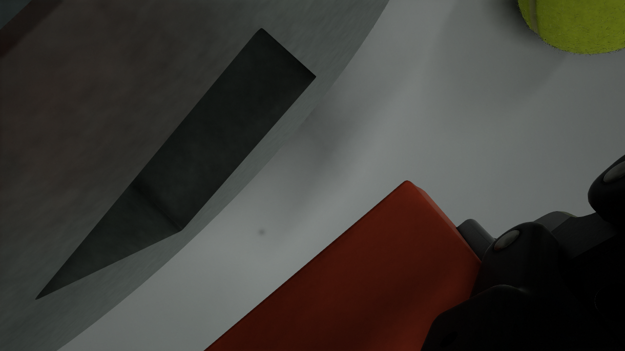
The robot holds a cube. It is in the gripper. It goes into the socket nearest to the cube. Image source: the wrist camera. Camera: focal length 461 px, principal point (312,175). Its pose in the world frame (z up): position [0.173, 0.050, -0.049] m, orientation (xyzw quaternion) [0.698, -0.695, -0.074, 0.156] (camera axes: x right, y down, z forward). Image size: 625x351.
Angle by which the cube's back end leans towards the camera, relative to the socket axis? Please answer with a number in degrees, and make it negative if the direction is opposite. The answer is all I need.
10

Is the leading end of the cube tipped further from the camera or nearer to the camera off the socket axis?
Further

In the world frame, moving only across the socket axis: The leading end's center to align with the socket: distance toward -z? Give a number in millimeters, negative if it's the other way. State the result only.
-4.2

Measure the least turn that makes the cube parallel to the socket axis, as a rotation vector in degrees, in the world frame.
[10, -6, 5]

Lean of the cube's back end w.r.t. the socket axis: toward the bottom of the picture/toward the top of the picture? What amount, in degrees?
Down, 9°

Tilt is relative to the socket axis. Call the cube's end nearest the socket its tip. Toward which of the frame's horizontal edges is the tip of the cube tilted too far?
Toward the top edge

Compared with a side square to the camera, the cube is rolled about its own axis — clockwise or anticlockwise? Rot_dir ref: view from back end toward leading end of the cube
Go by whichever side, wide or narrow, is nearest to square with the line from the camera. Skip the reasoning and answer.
Anticlockwise

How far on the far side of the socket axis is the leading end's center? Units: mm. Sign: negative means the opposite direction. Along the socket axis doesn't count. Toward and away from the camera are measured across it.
4.3

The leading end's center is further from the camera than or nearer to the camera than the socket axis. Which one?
Further
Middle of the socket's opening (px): (208,162)
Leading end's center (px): (323,264)
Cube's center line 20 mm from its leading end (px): (374,329)
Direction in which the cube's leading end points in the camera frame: [-0.62, -0.75, 0.23]
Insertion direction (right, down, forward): [-0.73, -0.68, 0.05]
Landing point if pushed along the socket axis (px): (214,161)
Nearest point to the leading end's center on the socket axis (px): (321,268)
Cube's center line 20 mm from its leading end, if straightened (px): (381,318)
